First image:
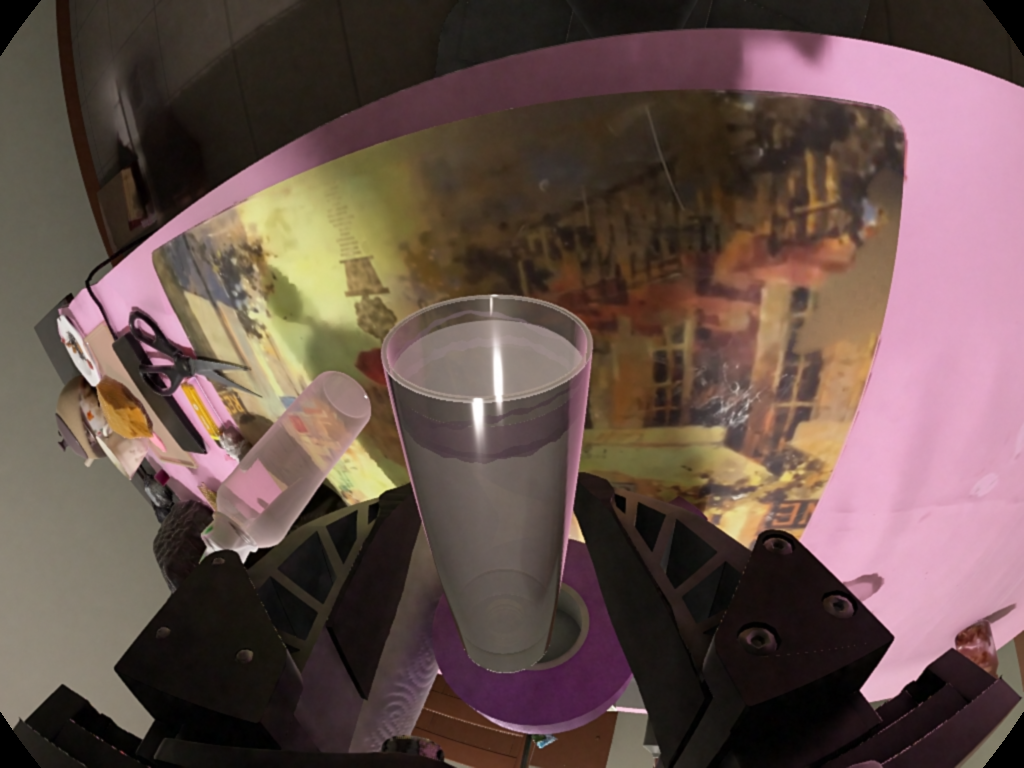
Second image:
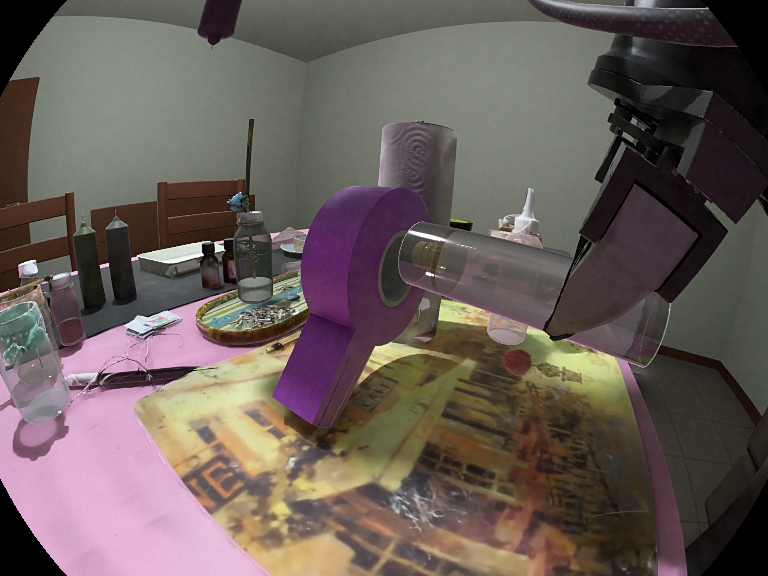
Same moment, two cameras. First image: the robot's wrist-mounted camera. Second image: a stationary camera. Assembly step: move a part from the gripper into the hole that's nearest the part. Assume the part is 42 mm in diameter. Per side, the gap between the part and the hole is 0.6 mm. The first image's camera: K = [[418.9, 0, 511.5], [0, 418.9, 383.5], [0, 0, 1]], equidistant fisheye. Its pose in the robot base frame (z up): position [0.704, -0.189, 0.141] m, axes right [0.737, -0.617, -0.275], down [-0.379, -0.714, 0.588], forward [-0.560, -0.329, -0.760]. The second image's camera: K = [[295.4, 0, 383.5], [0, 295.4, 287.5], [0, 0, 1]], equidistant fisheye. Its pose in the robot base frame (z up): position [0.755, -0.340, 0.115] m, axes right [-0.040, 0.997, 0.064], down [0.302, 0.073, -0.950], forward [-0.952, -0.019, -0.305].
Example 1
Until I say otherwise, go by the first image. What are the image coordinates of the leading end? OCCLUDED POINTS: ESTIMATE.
[505, 631]
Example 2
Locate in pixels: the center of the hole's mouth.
[536, 622]
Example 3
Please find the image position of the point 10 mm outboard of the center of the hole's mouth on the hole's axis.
[534, 614]
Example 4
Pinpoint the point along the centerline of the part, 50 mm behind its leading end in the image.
[502, 583]
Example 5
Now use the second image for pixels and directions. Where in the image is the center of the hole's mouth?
[399, 269]
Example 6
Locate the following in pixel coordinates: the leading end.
[418, 253]
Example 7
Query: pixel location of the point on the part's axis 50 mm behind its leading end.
[488, 273]
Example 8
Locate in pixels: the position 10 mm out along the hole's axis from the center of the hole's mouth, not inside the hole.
[413, 272]
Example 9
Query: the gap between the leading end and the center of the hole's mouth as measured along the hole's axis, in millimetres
6.3 mm
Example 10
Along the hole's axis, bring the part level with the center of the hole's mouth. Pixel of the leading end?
[409, 251]
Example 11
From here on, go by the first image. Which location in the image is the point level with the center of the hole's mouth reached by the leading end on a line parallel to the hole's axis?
[507, 635]
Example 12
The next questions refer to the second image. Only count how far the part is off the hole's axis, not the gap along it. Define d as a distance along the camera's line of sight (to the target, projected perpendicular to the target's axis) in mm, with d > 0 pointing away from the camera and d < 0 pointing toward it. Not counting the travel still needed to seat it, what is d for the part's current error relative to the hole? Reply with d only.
8.7
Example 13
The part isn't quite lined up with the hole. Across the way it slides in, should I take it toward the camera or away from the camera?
toward
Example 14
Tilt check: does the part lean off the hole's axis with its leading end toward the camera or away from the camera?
Away
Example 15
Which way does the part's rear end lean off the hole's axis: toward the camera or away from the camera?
Toward
